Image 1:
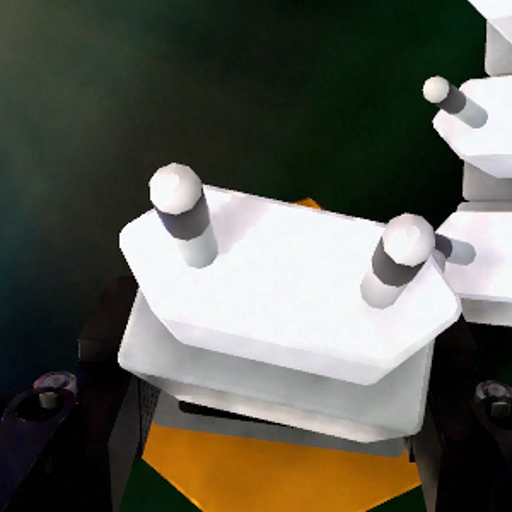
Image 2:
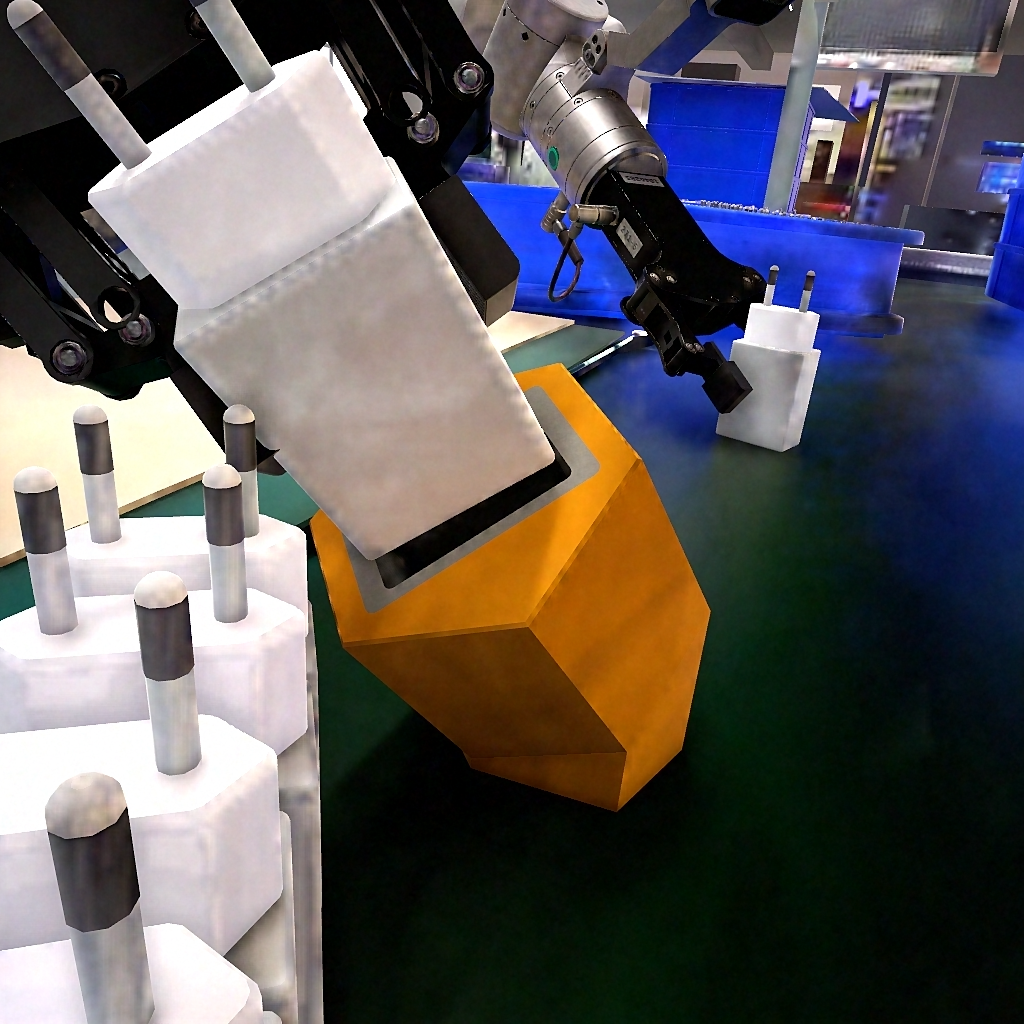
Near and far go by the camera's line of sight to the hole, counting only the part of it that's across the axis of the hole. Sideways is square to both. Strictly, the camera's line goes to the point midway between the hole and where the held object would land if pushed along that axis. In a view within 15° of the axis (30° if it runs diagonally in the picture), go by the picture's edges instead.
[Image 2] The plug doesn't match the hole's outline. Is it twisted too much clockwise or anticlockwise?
clockwise
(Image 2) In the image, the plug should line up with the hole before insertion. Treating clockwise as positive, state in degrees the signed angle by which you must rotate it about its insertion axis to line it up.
-5.1°
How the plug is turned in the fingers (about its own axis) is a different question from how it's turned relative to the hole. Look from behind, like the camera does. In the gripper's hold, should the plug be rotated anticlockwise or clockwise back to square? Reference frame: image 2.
It should be rotated anticlockwise by 11.2 degrees.
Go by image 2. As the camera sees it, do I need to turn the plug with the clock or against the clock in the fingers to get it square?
against
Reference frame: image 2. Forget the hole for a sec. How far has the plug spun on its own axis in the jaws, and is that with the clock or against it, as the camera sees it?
11.2 degrees with the clock
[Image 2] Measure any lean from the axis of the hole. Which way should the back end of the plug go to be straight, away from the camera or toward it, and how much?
Toward the camera, 2.4 degrees.
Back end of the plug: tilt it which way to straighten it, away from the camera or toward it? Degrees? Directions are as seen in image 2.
Toward the camera, 2.4°
